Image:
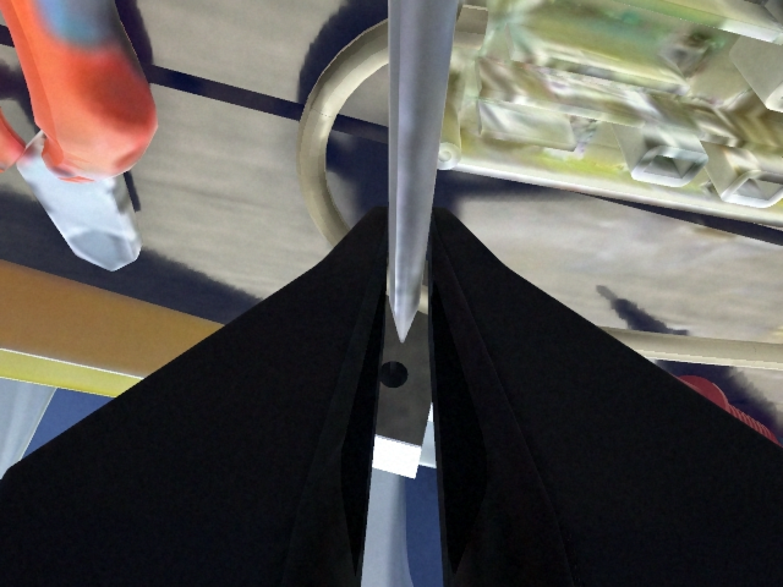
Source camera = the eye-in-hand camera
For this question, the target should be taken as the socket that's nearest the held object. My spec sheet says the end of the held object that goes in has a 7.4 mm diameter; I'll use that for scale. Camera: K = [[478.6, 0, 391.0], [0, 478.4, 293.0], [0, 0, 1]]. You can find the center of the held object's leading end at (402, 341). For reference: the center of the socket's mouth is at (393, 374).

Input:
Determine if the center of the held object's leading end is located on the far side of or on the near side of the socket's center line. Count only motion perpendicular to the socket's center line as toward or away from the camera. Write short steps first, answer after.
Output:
Leading end at (402, 341), socket at (393, 374)
Gap along the axis ≈ 14.7 mm
Pushed straight in, it lands at (400, 366)
Its miss has a component of 8.6 px to the far side
Scale that way ≈ 3.07 px/mm
Offset = 8.6 / 3.07 = 2.8 mm
Final answer: Far side
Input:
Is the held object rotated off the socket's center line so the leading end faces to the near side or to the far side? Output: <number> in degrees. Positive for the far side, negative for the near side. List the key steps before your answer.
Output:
If it were straight, the held object would be seen about 30° from end-on
It's seen about 29° from end-on
Its back end leans 30 - 29 = 1° to the near side, so its leading end points to the far side
Final answer: +1
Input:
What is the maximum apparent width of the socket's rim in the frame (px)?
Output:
30 px
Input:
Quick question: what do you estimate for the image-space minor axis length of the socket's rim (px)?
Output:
27 px
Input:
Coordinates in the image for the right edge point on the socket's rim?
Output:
(408, 375)
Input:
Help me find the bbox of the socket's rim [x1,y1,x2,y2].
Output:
[378, 361, 408, 387]
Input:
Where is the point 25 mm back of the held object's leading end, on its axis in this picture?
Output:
(405, 288)
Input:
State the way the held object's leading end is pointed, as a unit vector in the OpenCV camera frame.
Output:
[-0.01, 0.57, 0.82]
